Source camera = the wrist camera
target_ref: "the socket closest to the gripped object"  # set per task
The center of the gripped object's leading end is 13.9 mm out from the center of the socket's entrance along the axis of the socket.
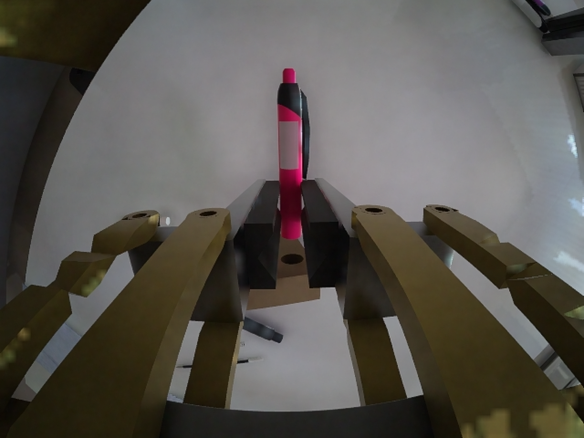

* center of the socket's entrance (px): [292, 258]
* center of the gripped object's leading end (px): [291, 234]
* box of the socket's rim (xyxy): [280, 253, 303, 264]
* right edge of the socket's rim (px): [303, 258]
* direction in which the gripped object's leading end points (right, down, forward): [0.01, 0.90, 0.43]
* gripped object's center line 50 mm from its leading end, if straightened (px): [288, 138]
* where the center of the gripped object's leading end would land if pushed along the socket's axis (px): [292, 257]
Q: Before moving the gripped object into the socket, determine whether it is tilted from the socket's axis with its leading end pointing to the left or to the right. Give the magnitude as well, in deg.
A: left, 1°
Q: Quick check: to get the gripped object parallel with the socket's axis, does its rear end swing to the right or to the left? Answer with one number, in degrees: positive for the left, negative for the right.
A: +1
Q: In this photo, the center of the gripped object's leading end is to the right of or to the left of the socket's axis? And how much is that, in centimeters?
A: 0.0 cm
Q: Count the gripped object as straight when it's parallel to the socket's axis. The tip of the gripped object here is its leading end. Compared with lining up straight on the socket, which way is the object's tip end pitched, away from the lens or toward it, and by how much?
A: Away from the lens, 6°
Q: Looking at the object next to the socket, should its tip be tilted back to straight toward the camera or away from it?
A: Its tip should be tilted back toward the camera.
